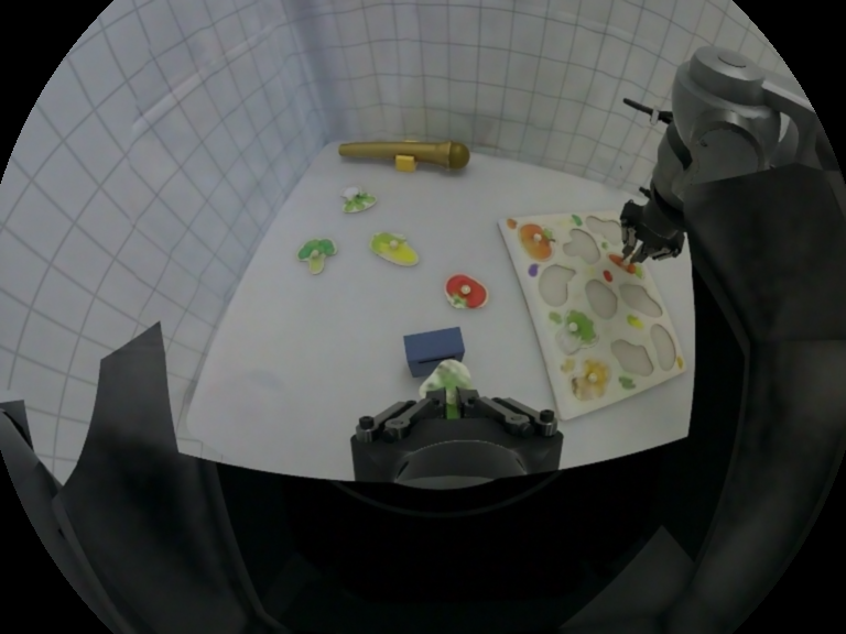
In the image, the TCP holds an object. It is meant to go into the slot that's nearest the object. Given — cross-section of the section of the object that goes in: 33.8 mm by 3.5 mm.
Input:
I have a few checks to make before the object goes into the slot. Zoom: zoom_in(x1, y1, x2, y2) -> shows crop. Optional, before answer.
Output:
zoom_in(400, 310, 520, 430)
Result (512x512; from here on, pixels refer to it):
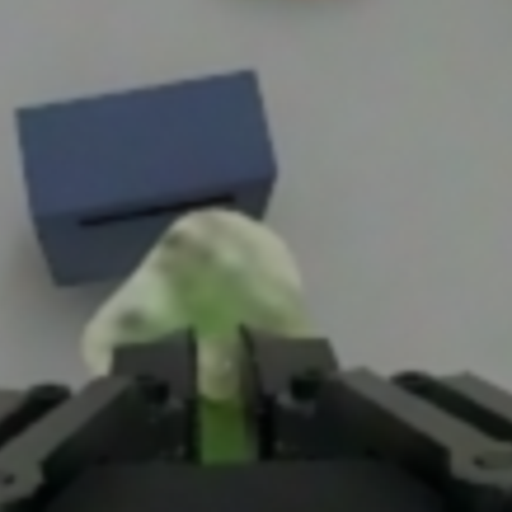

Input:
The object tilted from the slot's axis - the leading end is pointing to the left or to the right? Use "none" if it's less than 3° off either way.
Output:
right

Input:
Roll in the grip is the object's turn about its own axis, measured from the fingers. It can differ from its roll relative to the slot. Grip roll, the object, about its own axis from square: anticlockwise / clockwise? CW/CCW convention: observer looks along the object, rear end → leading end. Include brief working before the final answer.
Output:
Across its leading end, its midline runs from (178, 219) to (229, 210)
Square in the fingers, that would run from (178, 217) to (229, 213)
So it's rolled about 8° anticlockwise
=> anticlockwise

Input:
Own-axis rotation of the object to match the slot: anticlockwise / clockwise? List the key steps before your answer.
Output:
Across its leading end, its midline runs from (178, 219) to (229, 210)
Matched to the slot, that would run from (178, 217) to (229, 212)
So it's rolled about 8° anticlockwise
=> clockwise

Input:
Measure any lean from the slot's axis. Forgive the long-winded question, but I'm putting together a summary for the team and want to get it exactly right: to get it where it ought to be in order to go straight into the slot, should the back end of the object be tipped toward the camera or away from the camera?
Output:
Away

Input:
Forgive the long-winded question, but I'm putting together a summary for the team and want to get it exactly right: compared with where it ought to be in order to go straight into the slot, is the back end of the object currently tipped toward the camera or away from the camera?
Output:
Toward
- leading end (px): (204, 215)
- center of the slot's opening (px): (158, 210)
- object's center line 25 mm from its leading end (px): (215, 319)
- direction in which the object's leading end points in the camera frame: [-0.04, -0.72, 0.70]
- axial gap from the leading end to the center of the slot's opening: 10.6 mm
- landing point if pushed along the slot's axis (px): (194, 166)
